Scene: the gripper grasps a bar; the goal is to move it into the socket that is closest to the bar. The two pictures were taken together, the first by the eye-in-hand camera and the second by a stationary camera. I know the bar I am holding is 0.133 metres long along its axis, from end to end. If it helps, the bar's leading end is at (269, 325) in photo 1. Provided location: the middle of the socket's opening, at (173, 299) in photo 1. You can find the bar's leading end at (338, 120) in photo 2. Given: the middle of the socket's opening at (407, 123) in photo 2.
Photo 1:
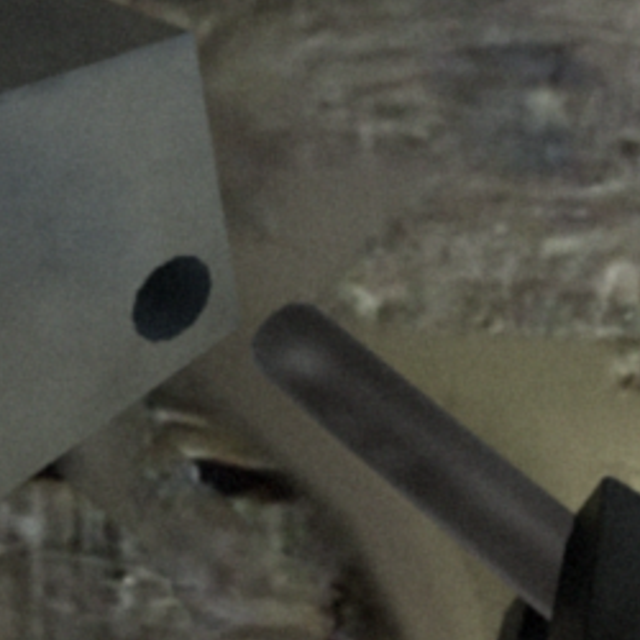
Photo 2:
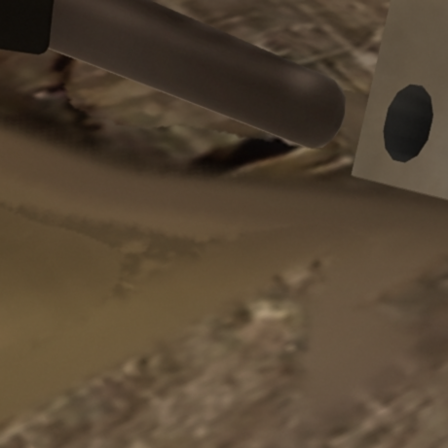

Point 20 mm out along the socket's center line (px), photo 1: (279, 357)
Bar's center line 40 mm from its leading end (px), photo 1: (492, 502)
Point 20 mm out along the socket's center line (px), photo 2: (316, 96)
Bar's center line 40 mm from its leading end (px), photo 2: (106, 31)
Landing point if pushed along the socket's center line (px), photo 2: (408, 140)
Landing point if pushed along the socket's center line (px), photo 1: (187, 281)
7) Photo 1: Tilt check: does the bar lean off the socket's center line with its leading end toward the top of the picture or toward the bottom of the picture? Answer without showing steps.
Up
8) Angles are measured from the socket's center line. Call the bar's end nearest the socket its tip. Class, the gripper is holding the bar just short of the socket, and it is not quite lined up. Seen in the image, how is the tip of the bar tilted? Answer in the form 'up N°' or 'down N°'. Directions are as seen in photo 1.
up 9°
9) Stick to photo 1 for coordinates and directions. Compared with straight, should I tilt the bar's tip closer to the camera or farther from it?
Farther from the camera.
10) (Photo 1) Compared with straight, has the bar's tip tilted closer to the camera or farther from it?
Closer to the camera.
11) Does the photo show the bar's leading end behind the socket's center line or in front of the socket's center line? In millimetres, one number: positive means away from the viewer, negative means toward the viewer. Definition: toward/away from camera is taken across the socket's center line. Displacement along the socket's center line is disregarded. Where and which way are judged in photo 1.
1
